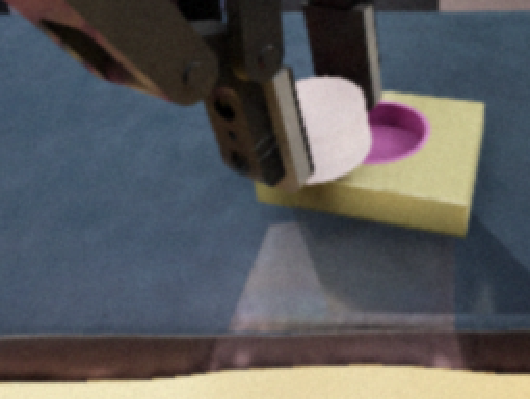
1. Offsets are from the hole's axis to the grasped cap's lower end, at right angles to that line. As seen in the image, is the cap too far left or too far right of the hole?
Too far left
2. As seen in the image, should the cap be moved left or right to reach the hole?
Right
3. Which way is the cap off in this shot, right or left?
It's off to the left.
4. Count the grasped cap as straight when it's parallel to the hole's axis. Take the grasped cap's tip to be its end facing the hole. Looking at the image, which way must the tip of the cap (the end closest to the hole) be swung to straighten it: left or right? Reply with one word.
left
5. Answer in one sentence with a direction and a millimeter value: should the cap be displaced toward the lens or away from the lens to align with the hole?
It should be displaced 11.6 mm away from the lens.
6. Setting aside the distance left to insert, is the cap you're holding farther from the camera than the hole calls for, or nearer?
Nearer
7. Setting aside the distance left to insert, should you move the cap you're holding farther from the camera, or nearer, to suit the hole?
Farther
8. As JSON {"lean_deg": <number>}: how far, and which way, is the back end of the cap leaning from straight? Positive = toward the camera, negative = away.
{"lean_deg": 3}
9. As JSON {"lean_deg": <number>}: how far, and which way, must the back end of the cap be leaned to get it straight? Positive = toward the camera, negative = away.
{"lean_deg": -3}
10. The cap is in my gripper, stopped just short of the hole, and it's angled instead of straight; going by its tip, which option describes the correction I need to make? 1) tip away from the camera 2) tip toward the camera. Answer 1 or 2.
2
